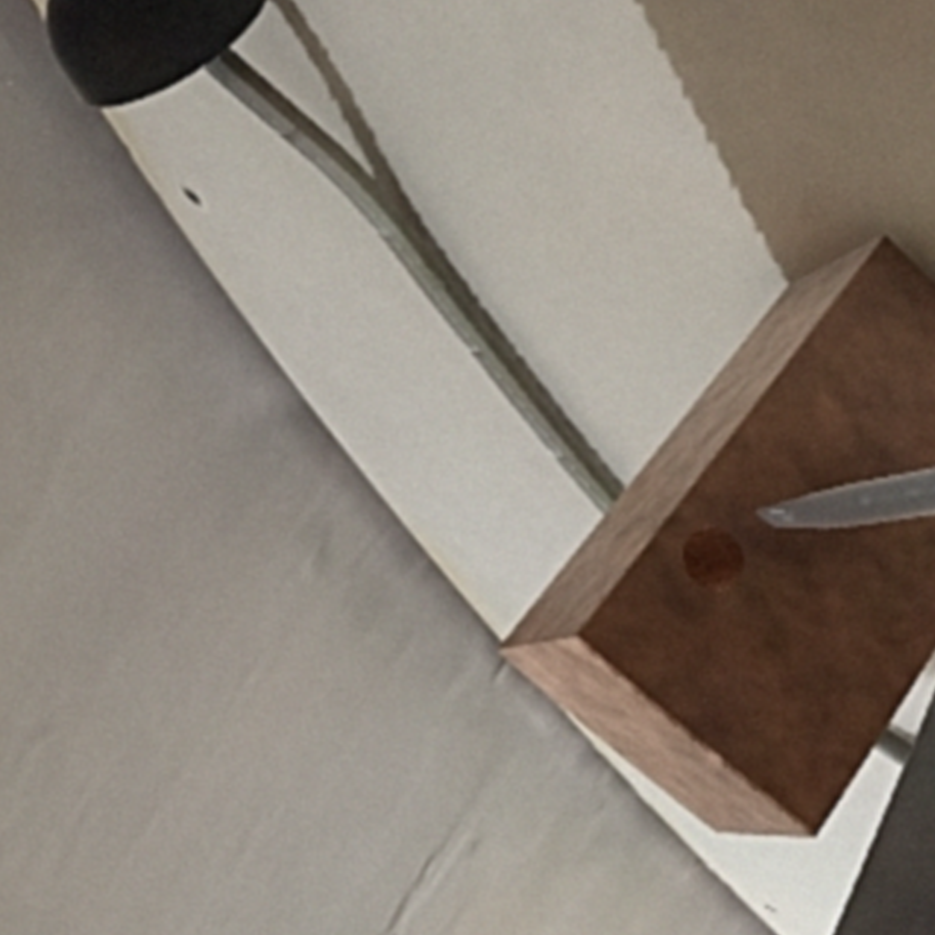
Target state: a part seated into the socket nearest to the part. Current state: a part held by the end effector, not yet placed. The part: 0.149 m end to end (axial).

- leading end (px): [767, 519]
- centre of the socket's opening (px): [713, 558]
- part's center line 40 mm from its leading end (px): [917, 492]
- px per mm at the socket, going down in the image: 7.5
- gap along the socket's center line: 1.1 mm
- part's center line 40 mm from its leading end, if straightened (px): [926, 471]
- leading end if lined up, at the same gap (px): [717, 557]
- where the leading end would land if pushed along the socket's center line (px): [763, 520]
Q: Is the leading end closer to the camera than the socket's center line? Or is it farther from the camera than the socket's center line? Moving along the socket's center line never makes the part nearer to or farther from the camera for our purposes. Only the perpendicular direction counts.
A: farther
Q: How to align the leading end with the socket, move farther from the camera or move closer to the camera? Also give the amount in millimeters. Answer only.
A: closer, 9.0 mm
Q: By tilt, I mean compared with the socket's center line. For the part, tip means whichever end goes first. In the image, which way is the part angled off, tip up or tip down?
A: Tip up
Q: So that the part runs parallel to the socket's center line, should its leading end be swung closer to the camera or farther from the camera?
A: closer
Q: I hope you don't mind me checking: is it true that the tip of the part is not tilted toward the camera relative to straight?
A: Yes
